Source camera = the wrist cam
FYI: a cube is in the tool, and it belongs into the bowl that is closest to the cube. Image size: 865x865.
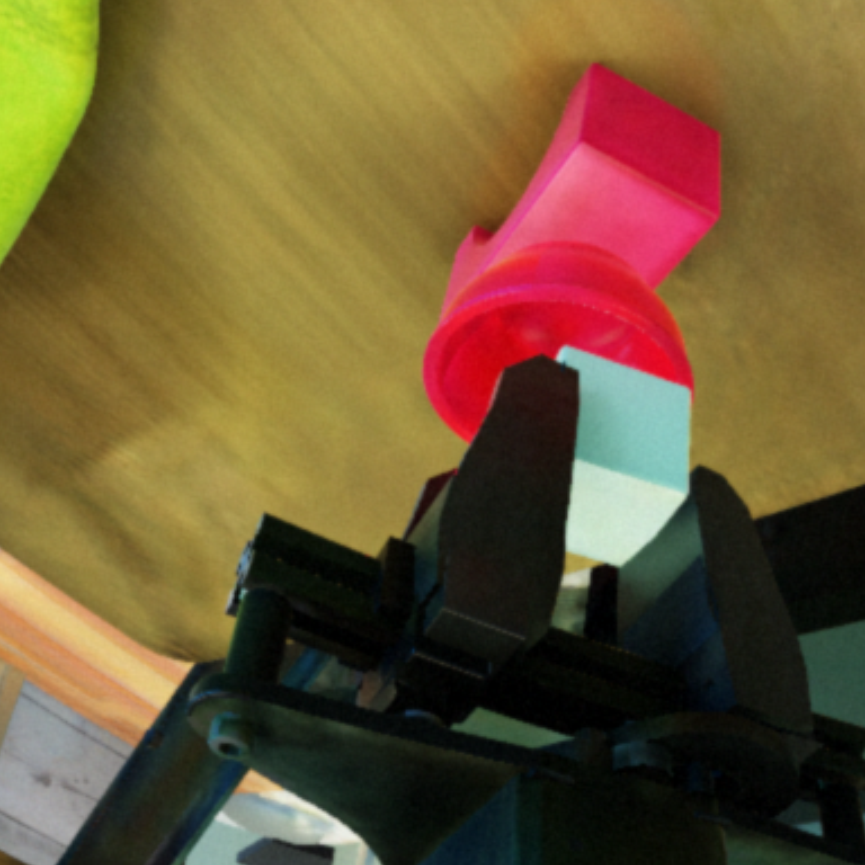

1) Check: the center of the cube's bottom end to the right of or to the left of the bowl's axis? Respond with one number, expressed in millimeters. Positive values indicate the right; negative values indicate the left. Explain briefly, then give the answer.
Leading end at (601,407), bowl at (556,391)
Gap along the axis ≈ 2.5 mm
Pushed straight in, it lands at (602,396)
Its miss has a component of 46.3 px to the right
Scale that way ≈ 5.8 px/mm
Offset = 46.3 / 5.8 = 8.0 mm
Final answer: 8.0
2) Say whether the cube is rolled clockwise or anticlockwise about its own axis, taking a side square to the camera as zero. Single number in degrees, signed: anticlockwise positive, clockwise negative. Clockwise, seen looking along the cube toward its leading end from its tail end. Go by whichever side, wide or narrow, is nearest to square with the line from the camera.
-19
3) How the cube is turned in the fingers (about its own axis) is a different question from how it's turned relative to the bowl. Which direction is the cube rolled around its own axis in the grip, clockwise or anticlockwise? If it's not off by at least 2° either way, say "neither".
anticlockwise
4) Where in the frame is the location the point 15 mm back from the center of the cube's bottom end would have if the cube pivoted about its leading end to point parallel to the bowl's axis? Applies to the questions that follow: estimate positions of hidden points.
(595,476)
